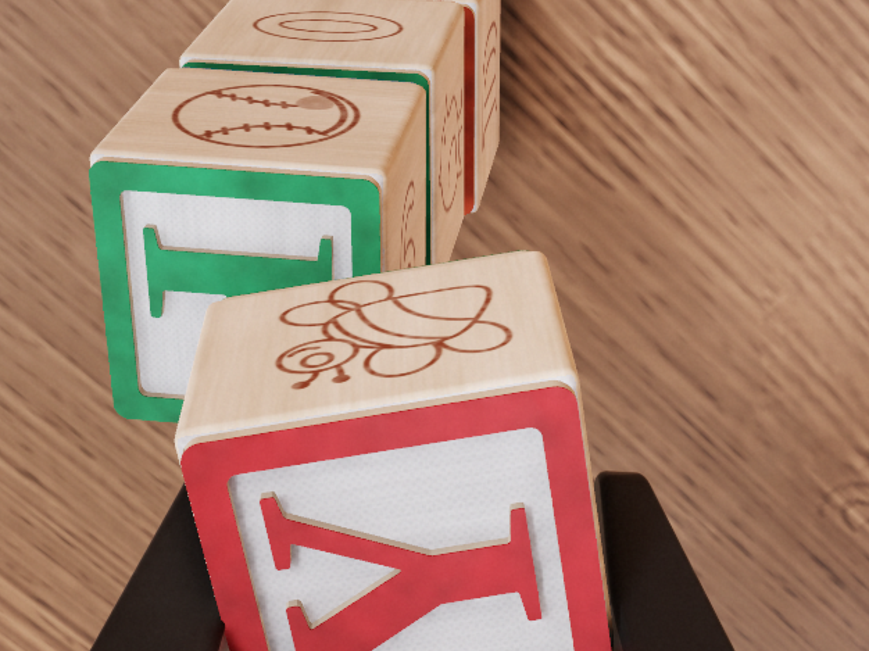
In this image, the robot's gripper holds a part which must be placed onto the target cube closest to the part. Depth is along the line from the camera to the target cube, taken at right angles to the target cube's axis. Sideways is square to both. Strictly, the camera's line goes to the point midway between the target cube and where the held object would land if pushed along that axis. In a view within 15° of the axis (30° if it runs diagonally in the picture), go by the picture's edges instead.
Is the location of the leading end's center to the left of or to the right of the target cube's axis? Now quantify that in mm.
18.5 mm right
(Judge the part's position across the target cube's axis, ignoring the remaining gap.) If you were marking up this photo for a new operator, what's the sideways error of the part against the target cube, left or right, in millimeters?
Right, 18.5 mm
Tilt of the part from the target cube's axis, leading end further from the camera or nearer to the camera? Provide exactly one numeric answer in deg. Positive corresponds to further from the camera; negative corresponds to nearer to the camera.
8
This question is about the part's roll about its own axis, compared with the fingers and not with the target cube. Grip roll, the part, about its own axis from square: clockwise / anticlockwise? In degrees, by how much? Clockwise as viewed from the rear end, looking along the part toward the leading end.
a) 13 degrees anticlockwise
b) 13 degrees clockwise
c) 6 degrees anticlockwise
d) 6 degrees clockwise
a
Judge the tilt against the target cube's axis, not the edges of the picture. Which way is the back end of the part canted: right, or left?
It's canted right.
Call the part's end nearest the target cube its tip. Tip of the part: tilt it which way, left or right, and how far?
7° to the right
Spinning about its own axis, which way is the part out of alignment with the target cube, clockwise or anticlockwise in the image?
It's out anticlockwise.
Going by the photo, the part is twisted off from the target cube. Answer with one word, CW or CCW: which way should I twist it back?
CW
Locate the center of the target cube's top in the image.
(240, 305)
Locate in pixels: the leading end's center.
(403, 421)
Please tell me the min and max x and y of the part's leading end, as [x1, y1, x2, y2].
[208, 244, 582, 583]
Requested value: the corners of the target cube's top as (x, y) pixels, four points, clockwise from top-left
(85, 159), (380, 179), (383, 440), (113, 419)
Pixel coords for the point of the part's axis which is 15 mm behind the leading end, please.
(406, 497)
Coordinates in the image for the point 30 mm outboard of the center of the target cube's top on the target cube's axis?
(158, 455)
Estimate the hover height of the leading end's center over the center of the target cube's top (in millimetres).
20.1
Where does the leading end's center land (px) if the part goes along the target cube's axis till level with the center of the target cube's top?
(434, 324)
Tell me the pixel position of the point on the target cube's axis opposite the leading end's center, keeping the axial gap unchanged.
(188, 400)
